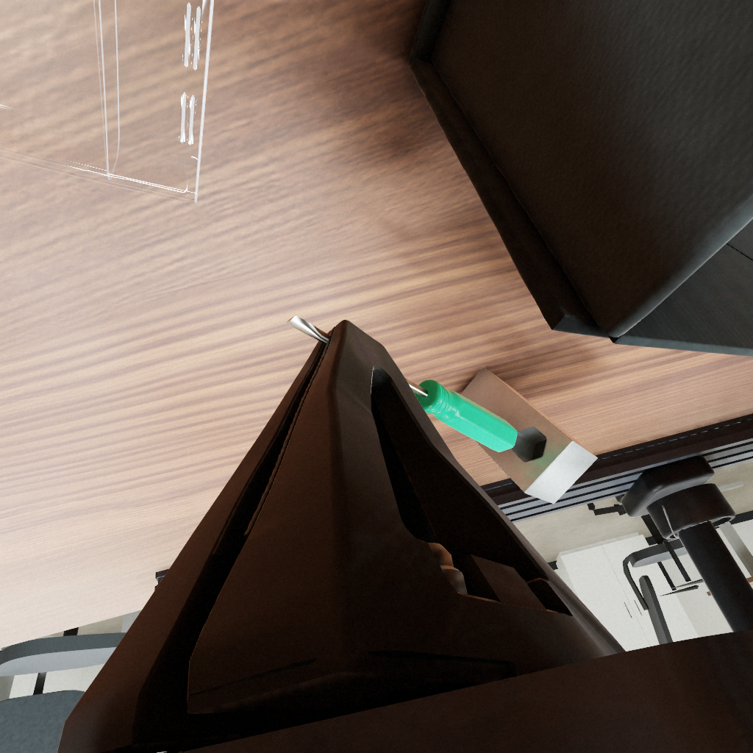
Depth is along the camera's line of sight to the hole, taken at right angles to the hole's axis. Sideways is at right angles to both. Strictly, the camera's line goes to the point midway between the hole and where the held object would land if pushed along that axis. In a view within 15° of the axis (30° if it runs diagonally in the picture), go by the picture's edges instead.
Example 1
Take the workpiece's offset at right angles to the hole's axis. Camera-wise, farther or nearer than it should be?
Farther
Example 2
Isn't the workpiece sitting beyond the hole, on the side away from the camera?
Yes
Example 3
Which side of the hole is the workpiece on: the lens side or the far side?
the far side
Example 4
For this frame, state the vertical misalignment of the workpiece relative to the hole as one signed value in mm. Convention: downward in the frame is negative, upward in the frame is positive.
-2.3 mm
